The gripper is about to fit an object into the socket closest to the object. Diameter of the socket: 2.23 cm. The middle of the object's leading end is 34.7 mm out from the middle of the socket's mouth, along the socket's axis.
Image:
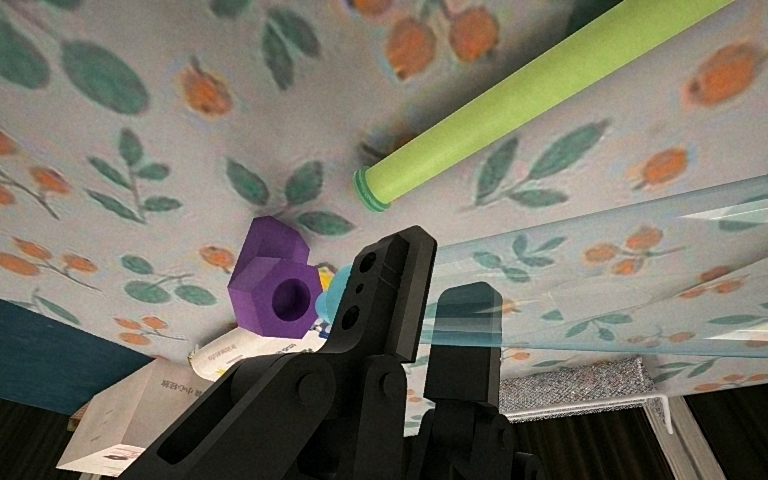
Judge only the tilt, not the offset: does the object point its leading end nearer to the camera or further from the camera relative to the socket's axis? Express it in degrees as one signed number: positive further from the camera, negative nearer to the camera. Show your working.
If it were straight, the object would be seen about 36° from end-on
It's seen about 32° from end-on
Its back end leans 36 - 32 = 4° nearer to the camera, so its leading end points further from the camera
Final answer: 4

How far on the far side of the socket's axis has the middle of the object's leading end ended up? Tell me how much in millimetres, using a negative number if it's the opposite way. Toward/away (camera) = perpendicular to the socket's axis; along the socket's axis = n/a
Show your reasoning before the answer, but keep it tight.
Leading end at (325, 305), socket at (292, 299)
Gap along the axis ≈ 34.7 mm
Pushed straight in, it lands at (286, 297)
Its miss has a component of 5.6 px nearer to the camera
Scale that way ≈ 1.72 px/mm
Offset = 5.6 / 1.72 = 3.3 mm
Final answer: -3.3

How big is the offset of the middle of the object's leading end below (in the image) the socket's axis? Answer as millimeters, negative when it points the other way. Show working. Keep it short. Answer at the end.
Leading end at (325, 305), socket at (292, 299)
Gap along the axis ≈ 34.7 mm
Pushed straight in, it lands at (286, 297)
Its miss has a component of 1.5 px toward the top of the picture
Scale that way ≈ 1.98 px/mm
Offset = 1.5 / 1.98 = 0.8 mm
Final answer: -0.8

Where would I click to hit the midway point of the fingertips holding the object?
(436, 284)

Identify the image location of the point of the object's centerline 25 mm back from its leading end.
(359, 302)

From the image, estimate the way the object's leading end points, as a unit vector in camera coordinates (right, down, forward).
[-0.65, 0.19, 0.73]

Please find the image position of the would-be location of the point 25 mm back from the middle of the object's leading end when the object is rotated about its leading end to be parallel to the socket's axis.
(361, 314)
